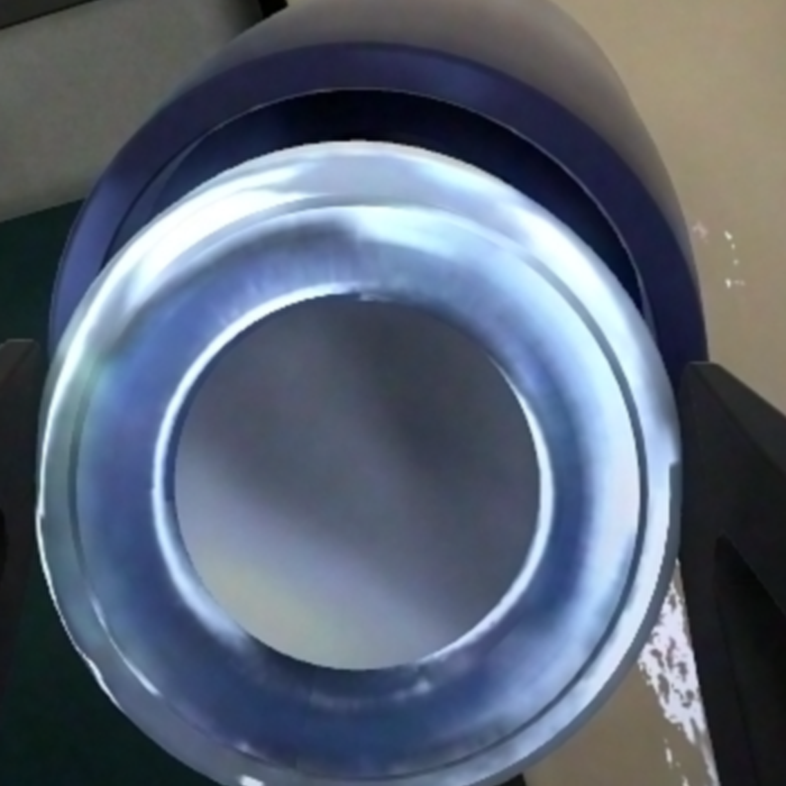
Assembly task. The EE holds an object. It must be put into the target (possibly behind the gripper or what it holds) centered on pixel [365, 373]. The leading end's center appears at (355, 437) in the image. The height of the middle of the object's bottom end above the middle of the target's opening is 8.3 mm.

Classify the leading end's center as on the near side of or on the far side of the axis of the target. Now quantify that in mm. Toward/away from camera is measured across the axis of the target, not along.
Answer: far side, 3.4 mm
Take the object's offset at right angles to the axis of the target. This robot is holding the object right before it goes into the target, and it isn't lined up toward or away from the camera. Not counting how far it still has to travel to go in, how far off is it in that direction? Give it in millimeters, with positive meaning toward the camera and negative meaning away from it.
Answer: -3.4 mm
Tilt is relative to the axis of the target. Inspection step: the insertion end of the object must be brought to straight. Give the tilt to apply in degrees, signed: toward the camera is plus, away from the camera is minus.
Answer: 10°
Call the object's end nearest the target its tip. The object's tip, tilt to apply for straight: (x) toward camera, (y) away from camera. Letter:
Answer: x
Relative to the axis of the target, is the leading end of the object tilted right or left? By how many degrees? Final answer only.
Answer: left, 5 degrees
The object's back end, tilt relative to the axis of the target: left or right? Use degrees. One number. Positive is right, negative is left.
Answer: +5
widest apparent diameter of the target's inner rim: 581 px
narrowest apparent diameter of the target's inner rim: 544 px
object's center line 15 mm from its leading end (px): (356, 486)
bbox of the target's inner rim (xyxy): [88, 88, 659, 642]
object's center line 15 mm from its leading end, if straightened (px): (335, 508)
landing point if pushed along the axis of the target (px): (364, 404)
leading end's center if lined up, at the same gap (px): (356, 403)
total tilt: 11 degrees
